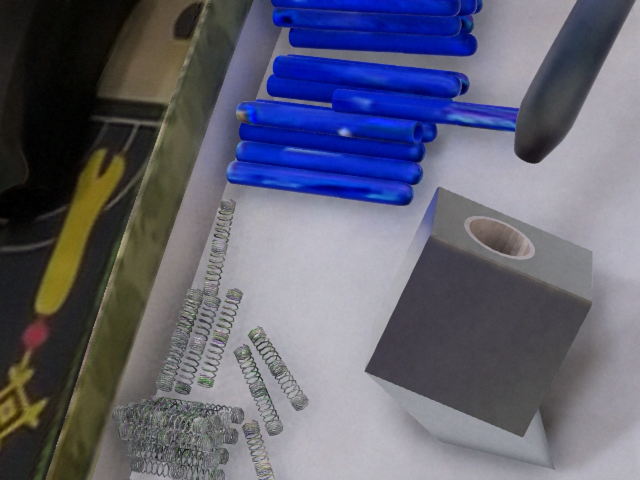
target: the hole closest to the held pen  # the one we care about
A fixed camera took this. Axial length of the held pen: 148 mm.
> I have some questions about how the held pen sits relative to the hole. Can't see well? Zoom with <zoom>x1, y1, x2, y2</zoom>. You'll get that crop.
<zoom>310, 0, 640, 330</zoom>
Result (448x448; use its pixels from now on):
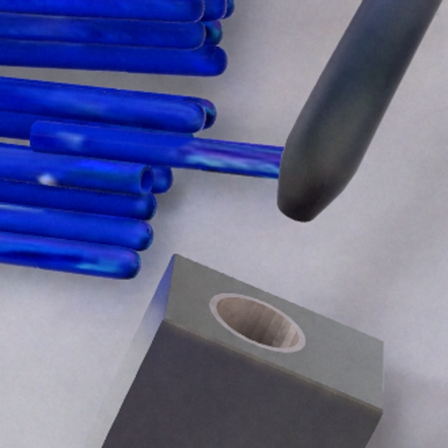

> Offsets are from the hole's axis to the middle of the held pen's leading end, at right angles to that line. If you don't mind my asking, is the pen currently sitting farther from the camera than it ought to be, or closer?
closer

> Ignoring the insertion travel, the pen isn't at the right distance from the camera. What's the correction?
Move it farther from the camera.

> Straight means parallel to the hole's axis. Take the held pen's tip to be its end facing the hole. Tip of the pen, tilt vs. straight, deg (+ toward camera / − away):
-2°

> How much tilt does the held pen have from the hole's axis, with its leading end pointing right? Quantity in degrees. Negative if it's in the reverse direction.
0

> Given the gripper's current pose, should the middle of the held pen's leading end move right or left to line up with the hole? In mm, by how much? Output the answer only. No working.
right, 3 mm

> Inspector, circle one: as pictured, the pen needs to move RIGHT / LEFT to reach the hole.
Right
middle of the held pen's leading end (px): [293, 214]
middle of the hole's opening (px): [257, 322]
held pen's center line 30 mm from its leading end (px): [368, 63]
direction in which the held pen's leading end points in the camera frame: [-0.38, 0.81, 0.45]
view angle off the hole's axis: 67°
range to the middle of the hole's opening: 57.1 cm
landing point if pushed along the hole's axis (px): [238, 324]
